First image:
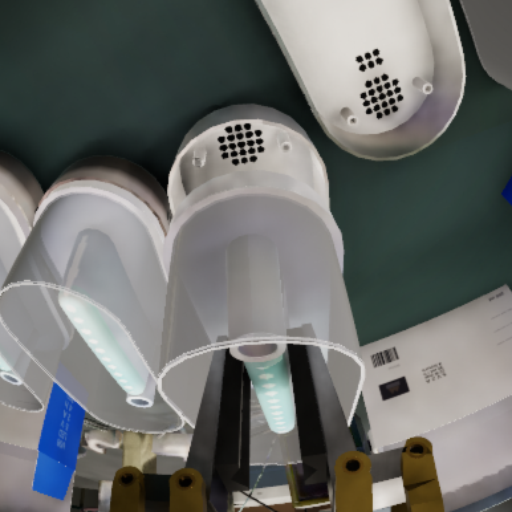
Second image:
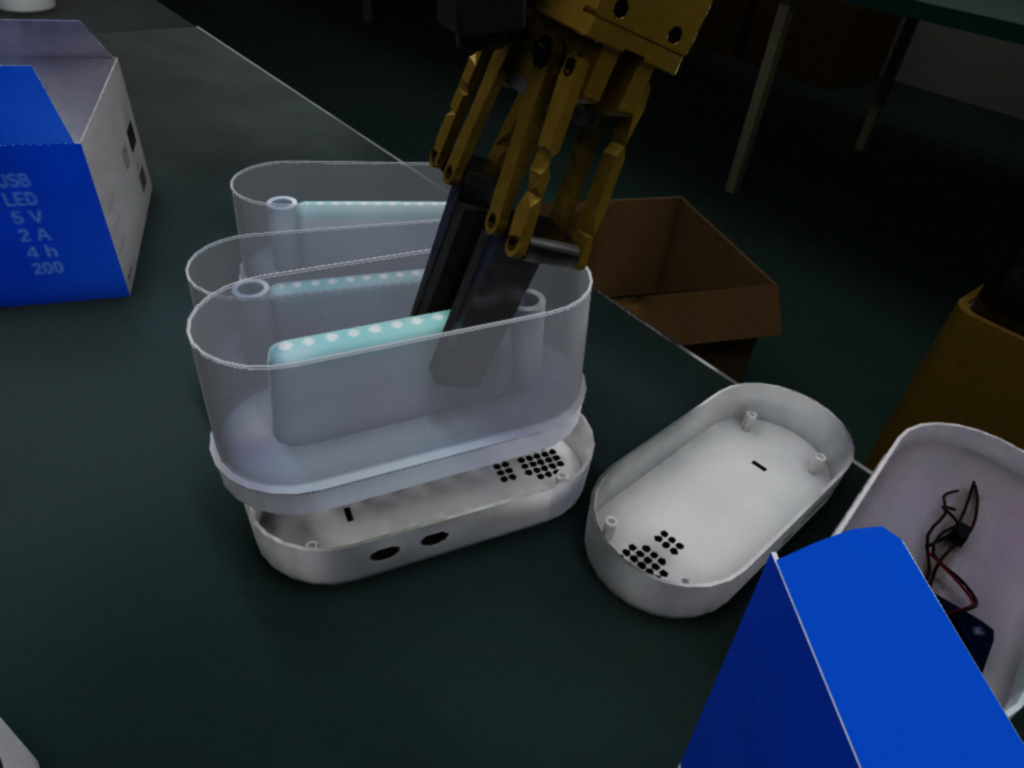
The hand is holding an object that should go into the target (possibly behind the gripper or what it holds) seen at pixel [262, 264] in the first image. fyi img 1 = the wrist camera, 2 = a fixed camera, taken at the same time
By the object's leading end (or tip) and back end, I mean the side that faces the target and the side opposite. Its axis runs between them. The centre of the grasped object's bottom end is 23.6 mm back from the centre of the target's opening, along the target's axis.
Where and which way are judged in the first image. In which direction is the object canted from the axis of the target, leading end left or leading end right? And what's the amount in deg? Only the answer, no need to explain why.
1° right

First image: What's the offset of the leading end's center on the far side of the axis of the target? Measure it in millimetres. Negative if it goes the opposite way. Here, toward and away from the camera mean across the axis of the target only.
9.2

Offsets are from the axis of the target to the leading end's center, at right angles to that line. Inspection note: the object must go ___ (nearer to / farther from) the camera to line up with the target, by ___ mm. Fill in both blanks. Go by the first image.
Nearer to, 9.2 mm

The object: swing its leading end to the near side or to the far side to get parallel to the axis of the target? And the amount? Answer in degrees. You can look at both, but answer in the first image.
1° to the far side

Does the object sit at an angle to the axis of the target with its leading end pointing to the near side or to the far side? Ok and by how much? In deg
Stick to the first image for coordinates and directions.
1° to the near side

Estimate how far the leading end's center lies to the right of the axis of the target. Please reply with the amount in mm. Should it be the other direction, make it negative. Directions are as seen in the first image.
-0.8

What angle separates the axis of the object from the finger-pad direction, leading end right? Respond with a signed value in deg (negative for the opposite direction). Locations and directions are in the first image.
0
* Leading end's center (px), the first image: (265, 305)
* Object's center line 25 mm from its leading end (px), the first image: (268, 342)
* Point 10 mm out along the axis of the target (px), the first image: (263, 276)
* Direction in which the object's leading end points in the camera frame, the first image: [-0.04, -0.65, 0.76]
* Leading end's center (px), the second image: (412, 425)
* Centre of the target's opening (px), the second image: (430, 456)
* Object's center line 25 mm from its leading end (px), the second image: (410, 385)
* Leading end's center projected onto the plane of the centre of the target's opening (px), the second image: (412, 459)
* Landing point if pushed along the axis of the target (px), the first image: (262, 275)

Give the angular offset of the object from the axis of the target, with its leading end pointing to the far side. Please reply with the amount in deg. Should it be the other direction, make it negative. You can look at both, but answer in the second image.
-1
